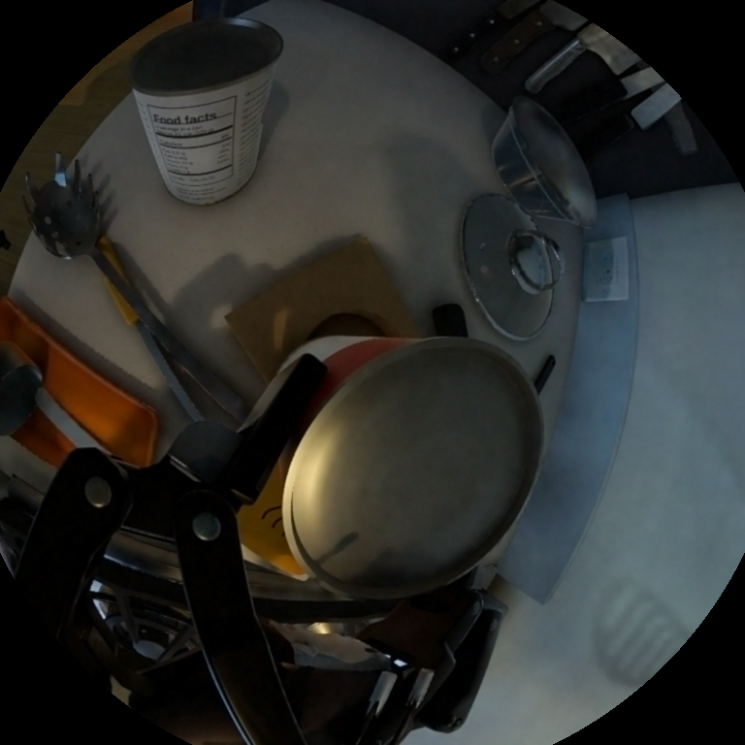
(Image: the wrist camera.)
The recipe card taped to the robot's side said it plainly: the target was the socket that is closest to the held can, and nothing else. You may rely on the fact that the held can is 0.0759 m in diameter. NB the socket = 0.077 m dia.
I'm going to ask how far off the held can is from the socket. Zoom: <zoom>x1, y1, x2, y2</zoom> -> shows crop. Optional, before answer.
<zoom>220, 190, 600, 570</zoom>
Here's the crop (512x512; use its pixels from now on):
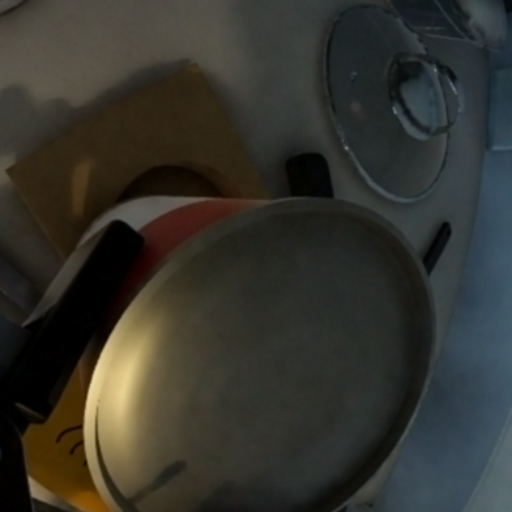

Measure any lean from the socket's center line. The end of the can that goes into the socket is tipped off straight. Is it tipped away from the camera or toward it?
away

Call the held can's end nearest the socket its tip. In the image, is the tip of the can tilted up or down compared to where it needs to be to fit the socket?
up

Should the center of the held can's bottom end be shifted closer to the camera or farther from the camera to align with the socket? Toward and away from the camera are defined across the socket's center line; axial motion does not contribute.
farther

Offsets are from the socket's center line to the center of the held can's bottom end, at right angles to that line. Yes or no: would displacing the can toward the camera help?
No
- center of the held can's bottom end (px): [156, 281]
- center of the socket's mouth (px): [185, 241]
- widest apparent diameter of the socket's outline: 159 px
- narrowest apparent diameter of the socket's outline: 147 px
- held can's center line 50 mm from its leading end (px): [193, 315]
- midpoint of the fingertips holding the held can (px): [253, 317]
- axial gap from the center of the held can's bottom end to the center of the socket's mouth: 11.6 mm
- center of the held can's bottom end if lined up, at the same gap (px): [195, 242]
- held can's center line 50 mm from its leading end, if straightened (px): [204, 307]
